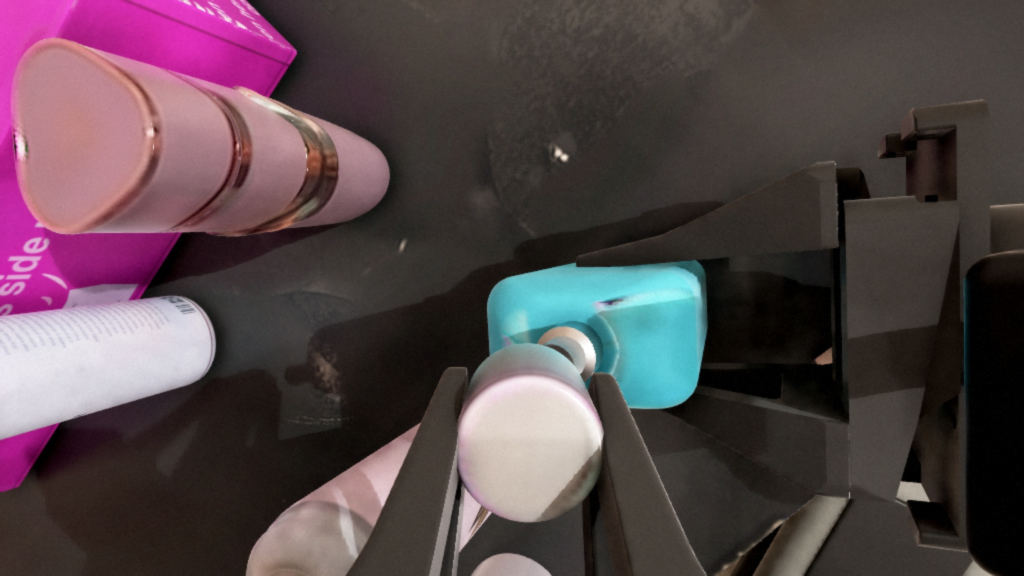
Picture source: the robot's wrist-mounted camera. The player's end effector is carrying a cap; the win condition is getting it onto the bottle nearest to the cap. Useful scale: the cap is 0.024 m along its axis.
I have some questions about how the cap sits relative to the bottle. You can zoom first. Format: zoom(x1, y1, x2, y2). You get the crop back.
zoom(350, 270, 630, 550)
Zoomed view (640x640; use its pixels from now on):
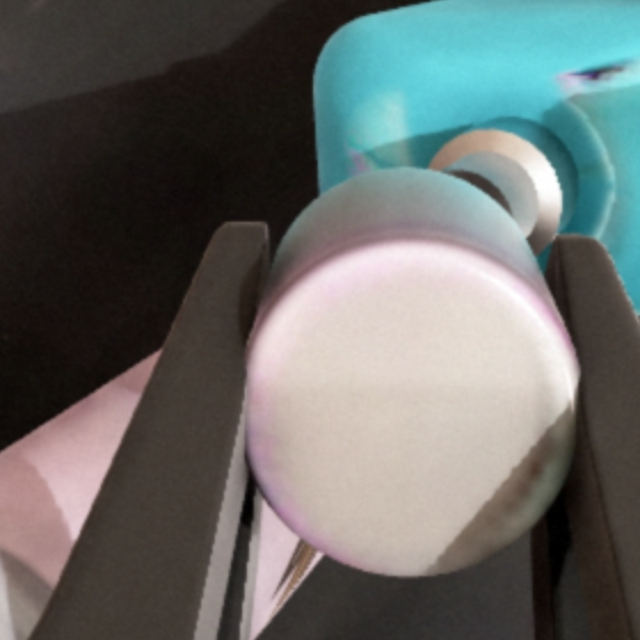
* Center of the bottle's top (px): (460, 224)
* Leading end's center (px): (404, 303)
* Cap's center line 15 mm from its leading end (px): (407, 365)
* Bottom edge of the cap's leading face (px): (404, 437)
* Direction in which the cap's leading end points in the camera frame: [0.01, -0.09, 1.00]
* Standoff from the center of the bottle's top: 19.3 mm
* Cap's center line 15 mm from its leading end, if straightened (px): (337, 363)
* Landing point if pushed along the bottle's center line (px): (468, 246)

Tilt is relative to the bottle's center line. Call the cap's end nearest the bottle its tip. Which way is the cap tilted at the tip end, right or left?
Left

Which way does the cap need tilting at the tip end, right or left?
Right

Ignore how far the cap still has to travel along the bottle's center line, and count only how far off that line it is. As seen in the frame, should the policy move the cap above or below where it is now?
Above

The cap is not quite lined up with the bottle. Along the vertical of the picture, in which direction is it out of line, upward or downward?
Downward
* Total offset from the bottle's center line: 2.1 mm
